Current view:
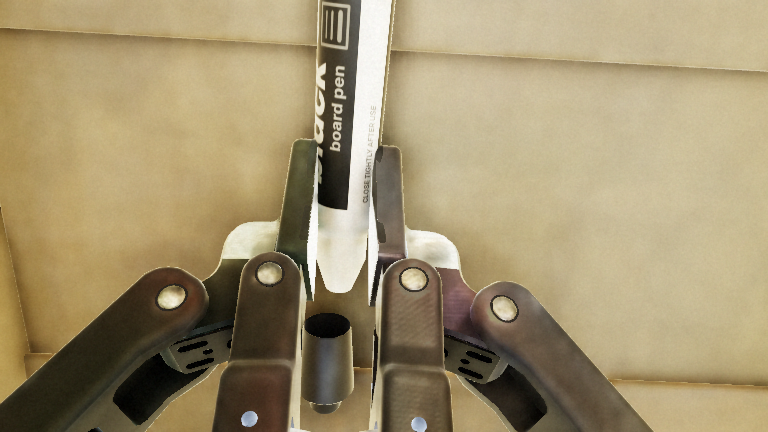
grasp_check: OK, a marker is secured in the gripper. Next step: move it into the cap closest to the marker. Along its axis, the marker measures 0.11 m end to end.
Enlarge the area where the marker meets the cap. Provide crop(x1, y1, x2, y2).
crop(230, 142, 520, 432)
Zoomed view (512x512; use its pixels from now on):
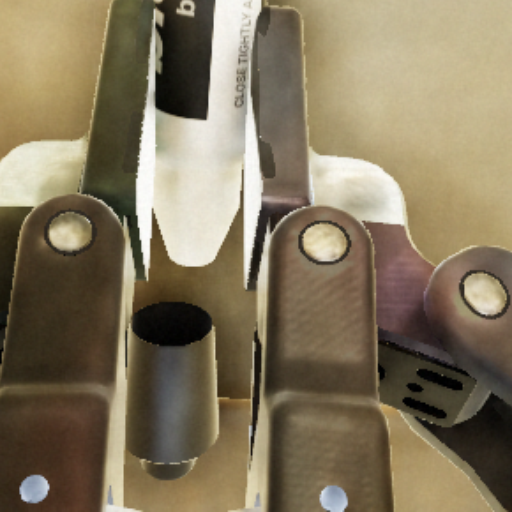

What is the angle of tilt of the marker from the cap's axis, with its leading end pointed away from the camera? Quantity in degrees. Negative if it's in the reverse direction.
4.4

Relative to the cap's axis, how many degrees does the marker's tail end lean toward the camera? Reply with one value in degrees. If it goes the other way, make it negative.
4.4

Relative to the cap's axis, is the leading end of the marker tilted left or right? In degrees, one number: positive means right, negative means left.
-1.3

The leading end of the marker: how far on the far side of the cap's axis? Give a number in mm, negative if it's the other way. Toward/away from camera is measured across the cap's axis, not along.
-2.1

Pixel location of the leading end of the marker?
(192, 253)

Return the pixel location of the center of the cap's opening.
(171, 324)

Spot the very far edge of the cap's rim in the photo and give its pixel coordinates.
(172, 303)

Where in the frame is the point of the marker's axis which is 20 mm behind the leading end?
(198, 147)

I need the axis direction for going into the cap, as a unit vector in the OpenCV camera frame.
[-0.06, 0.94, 0.35]

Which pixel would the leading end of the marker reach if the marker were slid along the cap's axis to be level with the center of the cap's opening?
(189, 331)
